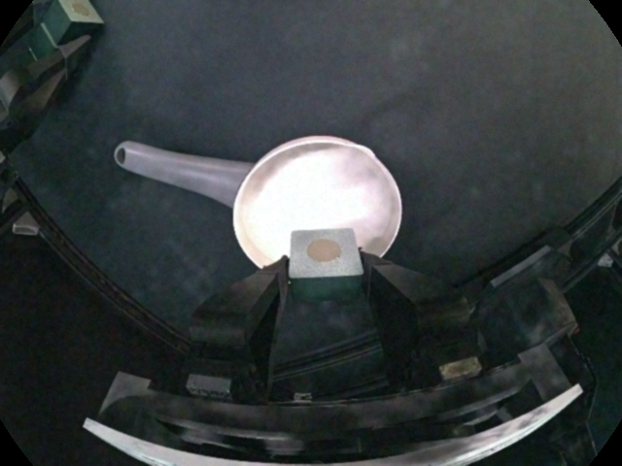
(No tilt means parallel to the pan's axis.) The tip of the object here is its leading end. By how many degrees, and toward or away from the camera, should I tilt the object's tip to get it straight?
4 degrees, away from the camera.
